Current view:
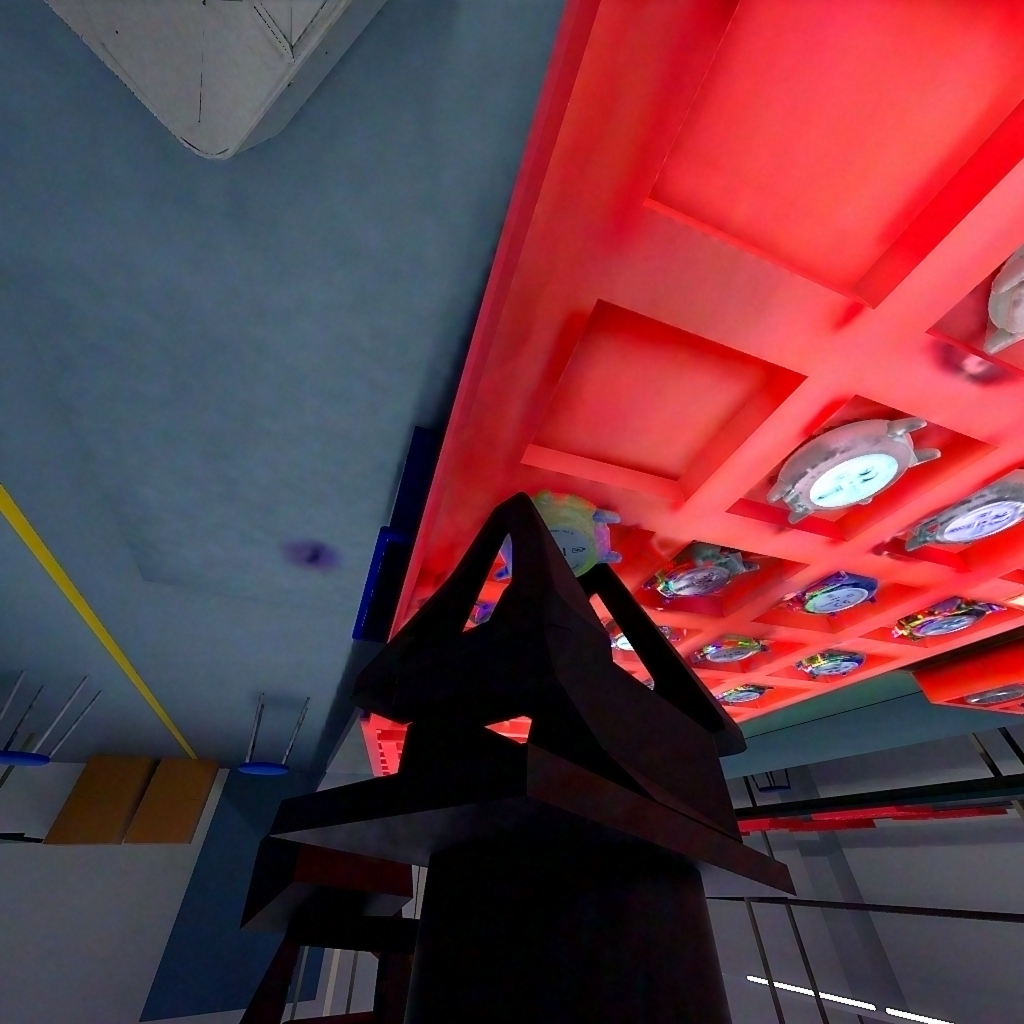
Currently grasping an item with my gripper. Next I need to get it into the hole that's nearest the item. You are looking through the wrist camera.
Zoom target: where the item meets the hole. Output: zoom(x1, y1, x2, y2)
zoom(400, 270, 810, 680)
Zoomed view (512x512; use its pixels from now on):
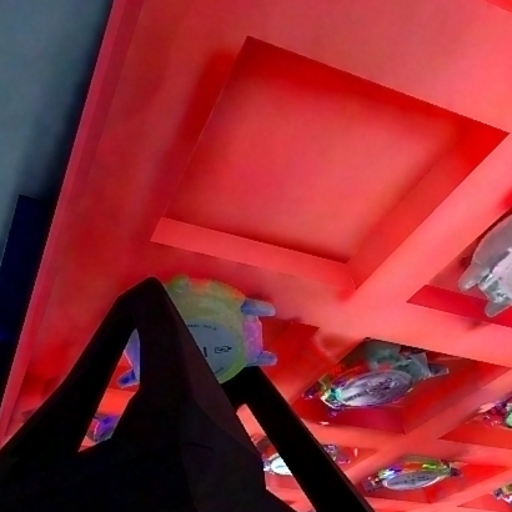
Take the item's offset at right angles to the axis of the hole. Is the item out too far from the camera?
No
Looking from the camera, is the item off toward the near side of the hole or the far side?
Near side
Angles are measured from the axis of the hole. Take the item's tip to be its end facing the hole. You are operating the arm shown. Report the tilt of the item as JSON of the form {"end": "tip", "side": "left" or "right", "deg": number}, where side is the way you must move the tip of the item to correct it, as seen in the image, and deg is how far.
{"end": "tip", "side": "right", "deg": 2}
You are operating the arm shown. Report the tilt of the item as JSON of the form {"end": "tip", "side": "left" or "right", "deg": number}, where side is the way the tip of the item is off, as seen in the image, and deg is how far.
{"end": "tip", "side": "left", "deg": 2}
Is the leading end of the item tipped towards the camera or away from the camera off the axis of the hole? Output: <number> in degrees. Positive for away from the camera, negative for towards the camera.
10
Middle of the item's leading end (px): x=189, y=329
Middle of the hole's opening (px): x=193, y=357
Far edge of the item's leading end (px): x=194, y=374
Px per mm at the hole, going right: 2.8
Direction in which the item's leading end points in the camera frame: [-0.03, -0.64, 0.77]
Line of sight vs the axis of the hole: 56 degrees
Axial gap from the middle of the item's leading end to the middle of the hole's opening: 4.8 mm
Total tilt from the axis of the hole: 10 degrees
